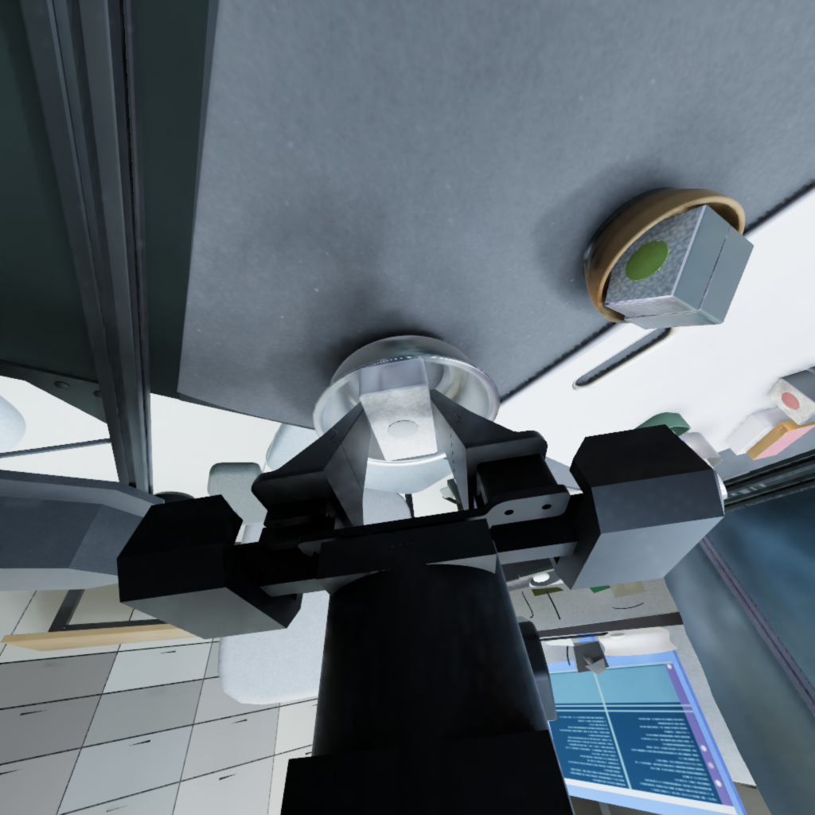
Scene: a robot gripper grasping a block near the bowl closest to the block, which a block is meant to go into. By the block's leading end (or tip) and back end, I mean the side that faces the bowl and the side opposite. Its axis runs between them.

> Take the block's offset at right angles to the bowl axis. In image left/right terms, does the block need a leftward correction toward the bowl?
No

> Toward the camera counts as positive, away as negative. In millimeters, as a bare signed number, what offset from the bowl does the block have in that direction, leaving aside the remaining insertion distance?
26.4

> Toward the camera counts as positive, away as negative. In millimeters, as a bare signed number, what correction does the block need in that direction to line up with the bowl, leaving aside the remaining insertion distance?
-26.4

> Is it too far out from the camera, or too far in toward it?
Too far in toward the camera, 26.4 mm.
